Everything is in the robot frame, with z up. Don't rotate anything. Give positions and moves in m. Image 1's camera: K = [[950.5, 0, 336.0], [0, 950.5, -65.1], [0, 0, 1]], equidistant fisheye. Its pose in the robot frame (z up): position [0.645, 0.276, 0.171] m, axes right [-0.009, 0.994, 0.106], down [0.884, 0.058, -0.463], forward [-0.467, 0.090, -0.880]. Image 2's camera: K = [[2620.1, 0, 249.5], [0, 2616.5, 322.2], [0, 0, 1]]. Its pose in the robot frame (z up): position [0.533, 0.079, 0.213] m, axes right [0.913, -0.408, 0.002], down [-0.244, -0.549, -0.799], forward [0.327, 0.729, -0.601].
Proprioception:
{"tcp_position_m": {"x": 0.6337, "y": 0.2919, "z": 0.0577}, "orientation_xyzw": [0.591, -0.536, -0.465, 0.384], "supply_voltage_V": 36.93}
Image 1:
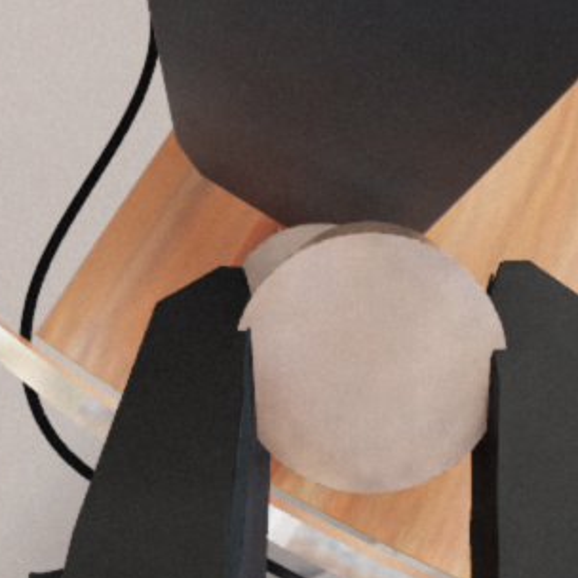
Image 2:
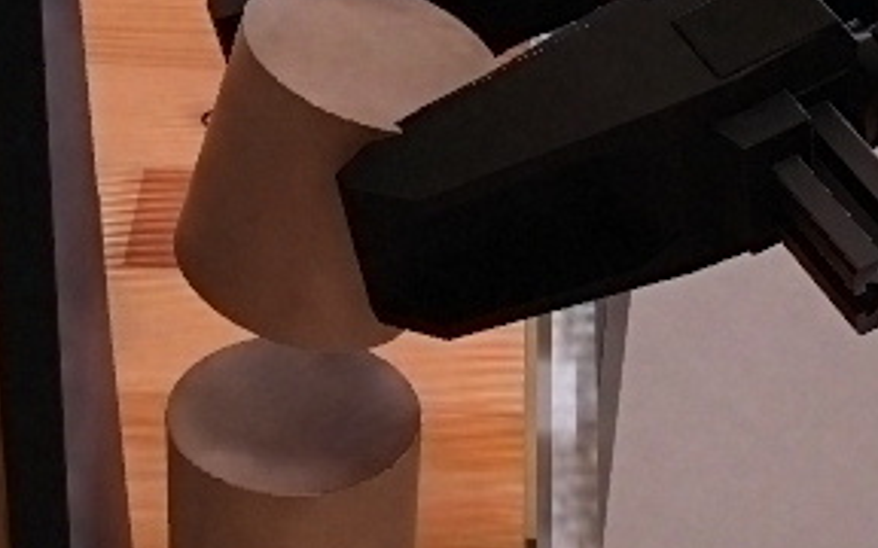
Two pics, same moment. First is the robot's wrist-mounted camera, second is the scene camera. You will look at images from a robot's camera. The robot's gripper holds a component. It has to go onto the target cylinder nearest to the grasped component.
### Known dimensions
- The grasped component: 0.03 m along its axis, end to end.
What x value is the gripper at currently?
0.6337 m
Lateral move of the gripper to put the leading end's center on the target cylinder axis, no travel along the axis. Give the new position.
{"x": 0.6312, "y": 0.2868, "z": 0.0577}
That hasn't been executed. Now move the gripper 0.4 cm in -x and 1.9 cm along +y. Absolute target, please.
{"x": 0.6297, "y": 0.3109, "z": 0.0577}
